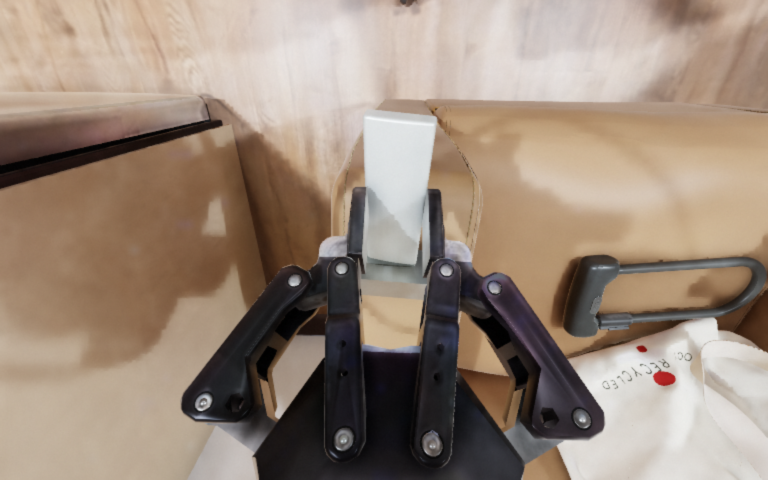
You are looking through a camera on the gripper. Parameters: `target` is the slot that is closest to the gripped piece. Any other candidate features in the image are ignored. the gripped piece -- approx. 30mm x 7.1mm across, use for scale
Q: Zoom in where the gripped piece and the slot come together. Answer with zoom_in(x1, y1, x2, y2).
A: zoom_in(220, 40, 470, 290)
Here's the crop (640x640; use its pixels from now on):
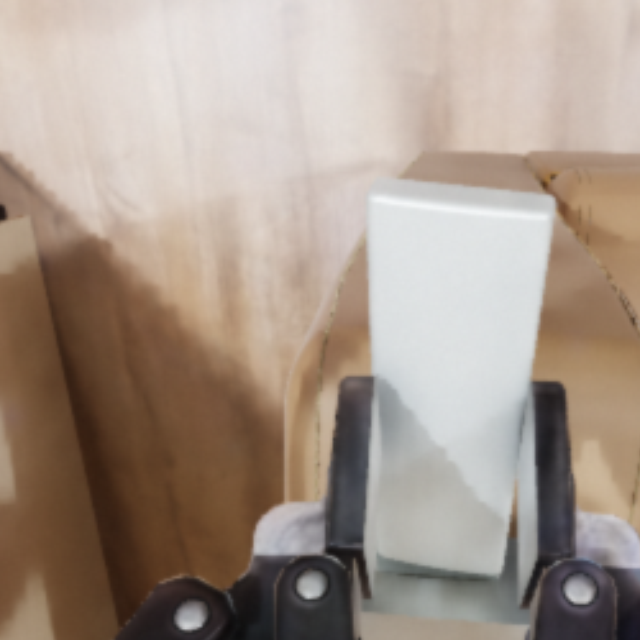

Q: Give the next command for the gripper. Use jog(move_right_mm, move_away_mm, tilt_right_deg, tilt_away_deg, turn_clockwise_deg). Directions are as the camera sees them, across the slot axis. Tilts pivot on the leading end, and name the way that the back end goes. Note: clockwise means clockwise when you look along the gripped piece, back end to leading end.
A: jog(-0.7, 0.6, 0, -8, -6)

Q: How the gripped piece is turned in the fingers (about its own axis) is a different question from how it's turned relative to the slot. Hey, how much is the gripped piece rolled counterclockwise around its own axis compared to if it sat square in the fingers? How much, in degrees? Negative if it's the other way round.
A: -9.3

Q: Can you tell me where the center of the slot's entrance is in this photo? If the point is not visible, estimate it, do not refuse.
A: [436, 564]

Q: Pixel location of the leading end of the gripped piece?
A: [440, 558]

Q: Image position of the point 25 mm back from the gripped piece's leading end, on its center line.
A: [444, 484]

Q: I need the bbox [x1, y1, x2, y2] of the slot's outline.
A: [373, 545, 500, 581]

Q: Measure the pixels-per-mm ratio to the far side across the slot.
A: 3.5

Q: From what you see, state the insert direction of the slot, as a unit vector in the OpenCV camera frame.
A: [-0.01, 0.57, 0.82]

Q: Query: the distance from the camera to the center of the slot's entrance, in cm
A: 19.4 cm

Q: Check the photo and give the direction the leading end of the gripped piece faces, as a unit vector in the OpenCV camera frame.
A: [-0.02, 0.68, 0.73]

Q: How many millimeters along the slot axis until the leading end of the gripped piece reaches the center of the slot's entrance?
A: 4 mm

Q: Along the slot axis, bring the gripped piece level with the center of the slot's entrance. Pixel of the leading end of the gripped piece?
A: [439, 566]
